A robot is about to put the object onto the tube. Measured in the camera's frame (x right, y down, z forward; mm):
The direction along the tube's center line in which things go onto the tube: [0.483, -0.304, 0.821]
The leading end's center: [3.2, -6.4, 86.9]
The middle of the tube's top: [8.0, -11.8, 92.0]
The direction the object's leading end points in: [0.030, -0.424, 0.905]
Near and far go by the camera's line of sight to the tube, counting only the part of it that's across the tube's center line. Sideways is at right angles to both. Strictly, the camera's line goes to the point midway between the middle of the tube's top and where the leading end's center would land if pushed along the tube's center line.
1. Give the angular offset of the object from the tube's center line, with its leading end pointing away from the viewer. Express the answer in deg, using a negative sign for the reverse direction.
21

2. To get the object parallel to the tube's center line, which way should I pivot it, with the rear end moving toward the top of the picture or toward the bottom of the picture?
up

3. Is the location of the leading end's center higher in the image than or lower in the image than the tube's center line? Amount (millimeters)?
2.3 mm lower

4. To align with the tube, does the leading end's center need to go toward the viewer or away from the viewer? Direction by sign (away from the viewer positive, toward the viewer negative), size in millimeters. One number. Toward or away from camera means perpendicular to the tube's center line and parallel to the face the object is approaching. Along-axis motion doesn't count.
-2.5
